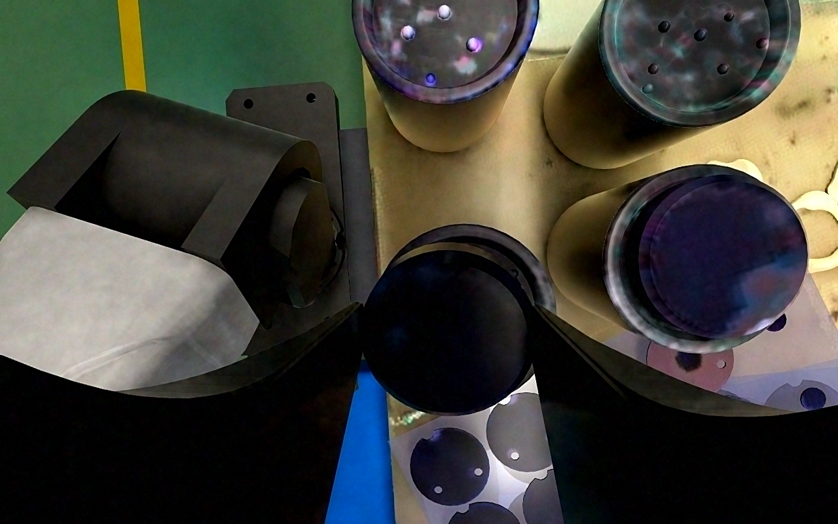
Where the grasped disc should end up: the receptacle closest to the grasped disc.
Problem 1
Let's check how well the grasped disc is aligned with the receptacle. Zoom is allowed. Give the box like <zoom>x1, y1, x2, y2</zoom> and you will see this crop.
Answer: <zoom>290, 164, 650, 524</zoom>
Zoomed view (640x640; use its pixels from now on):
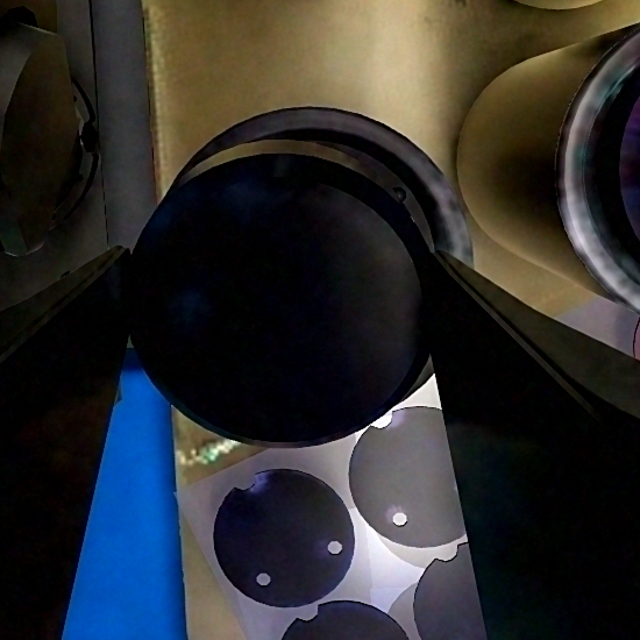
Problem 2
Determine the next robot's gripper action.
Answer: Swing the grasped disc's rear end 10° toward the top of the picture, pivoting on its leading end. Move the grasped disc 6.5 mm right. Then push it straight in.
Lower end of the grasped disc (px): (280, 280)
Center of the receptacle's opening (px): (309, 269)
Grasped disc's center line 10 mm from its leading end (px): (280, 298)
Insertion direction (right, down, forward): [0.06, -0.04, 1.00]
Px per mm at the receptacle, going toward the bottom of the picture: 4.5
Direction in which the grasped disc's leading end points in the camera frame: [0.07, -0.22, 0.97]
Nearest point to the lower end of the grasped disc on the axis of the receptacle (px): (312, 280)
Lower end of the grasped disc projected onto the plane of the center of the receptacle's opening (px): (279, 269)
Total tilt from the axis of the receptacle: 10°
